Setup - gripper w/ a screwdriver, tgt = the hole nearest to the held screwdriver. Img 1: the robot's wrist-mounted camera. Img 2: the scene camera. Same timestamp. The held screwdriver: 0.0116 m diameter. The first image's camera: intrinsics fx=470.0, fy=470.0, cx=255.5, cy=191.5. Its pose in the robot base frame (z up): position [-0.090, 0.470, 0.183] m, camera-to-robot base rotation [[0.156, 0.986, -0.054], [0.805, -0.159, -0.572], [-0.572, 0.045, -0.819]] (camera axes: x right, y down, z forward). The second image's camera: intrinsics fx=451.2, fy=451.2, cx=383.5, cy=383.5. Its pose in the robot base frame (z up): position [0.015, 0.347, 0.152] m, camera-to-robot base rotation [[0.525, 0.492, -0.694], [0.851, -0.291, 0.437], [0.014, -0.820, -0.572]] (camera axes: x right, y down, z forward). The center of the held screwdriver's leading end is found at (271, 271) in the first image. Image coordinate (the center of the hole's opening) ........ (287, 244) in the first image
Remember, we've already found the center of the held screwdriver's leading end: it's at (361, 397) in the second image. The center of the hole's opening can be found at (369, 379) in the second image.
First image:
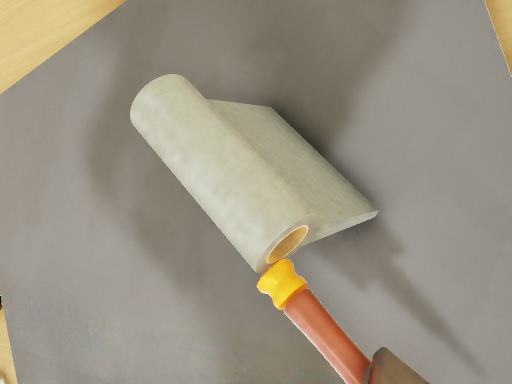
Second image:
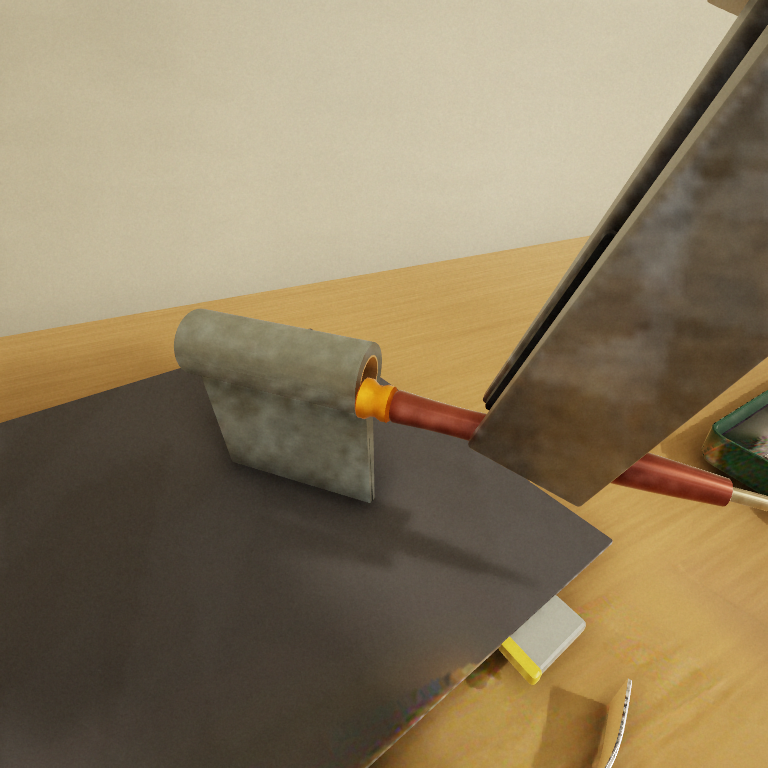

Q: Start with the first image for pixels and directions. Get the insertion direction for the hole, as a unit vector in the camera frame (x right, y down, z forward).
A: [-0.62, -0.68, 0.40]
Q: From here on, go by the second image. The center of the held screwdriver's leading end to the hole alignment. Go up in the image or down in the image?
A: up
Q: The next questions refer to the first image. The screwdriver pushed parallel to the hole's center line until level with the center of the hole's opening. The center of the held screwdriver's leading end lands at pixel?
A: (268, 267)
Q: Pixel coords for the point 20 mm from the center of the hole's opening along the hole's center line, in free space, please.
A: (339, 302)
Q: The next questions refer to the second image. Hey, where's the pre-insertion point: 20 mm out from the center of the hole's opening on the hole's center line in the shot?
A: (434, 393)
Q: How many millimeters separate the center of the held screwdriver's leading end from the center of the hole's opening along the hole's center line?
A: 1.4 mm
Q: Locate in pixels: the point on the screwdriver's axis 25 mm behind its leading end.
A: (447, 419)
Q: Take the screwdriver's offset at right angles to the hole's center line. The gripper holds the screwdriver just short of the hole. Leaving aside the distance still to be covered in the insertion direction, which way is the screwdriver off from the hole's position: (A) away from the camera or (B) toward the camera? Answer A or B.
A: B
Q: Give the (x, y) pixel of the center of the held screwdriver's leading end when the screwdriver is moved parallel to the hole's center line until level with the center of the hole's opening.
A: (357, 396)
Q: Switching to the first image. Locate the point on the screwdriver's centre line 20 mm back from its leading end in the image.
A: (322, 329)
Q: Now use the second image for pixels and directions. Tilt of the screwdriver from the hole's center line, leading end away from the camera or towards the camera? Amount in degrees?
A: 1 degree towards
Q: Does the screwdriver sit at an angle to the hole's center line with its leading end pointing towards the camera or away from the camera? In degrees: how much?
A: 1 degree towards
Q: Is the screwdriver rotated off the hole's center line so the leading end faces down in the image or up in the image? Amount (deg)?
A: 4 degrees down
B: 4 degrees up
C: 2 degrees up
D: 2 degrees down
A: C
